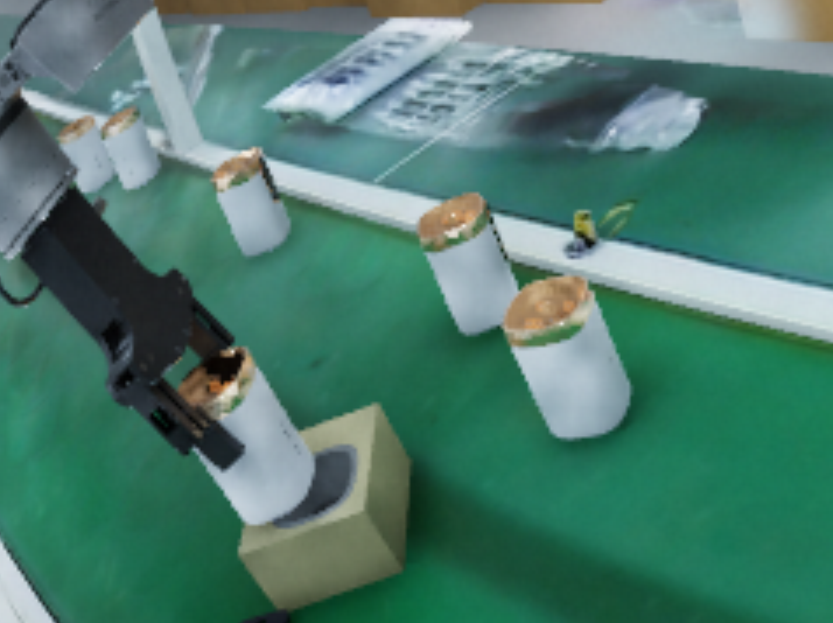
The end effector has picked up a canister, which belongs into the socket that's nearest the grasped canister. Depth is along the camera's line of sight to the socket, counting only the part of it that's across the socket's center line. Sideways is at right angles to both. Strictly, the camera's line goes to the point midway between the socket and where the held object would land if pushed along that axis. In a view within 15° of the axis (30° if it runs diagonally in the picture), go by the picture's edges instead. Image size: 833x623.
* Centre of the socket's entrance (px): (314, 485)
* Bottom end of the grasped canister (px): (280, 490)
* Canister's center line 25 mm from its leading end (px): (256, 454)
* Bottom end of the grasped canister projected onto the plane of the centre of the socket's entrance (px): (281, 493)
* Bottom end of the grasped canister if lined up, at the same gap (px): (312, 482)
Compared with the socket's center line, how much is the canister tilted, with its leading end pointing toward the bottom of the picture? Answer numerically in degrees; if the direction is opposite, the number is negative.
-2
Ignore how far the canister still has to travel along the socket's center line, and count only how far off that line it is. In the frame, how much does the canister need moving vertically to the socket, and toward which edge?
18.2 mm, toward the top edge
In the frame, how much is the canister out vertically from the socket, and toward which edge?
18.2 mm, toward the bottom edge
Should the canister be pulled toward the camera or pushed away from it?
pulled
